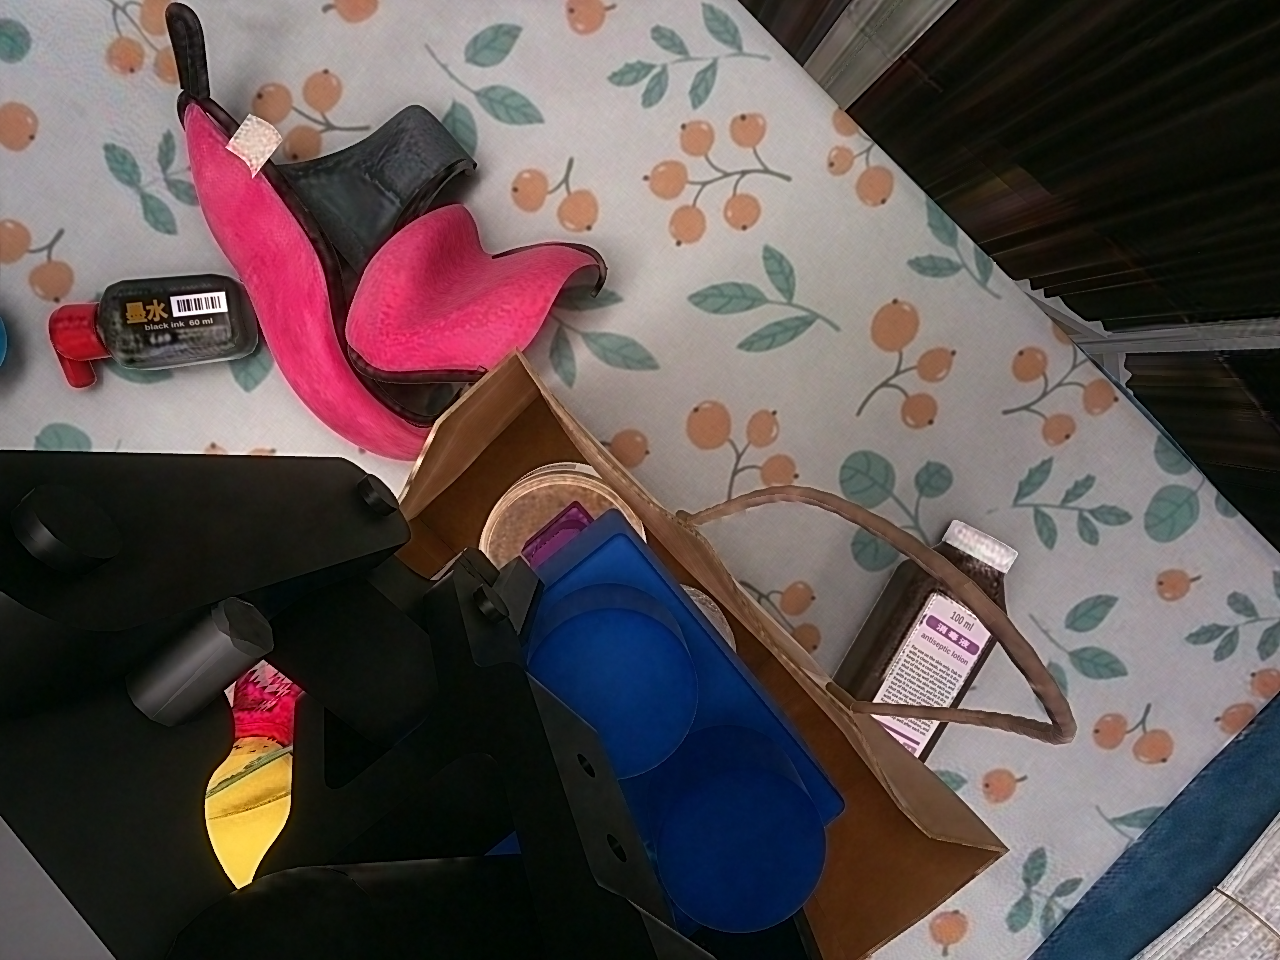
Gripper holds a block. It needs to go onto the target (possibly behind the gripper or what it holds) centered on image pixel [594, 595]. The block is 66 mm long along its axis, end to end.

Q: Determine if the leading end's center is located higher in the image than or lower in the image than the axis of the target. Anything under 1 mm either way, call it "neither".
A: higher
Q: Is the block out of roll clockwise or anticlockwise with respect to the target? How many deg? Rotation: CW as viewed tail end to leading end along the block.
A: 1.4° clockwise
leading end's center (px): (592, 712)
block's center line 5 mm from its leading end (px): (592, 721)
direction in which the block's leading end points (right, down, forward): [-0.07, -0.08, 0.99]
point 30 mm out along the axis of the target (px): (594, 616)
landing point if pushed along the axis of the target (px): (595, 558)
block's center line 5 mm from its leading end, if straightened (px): (592, 721)
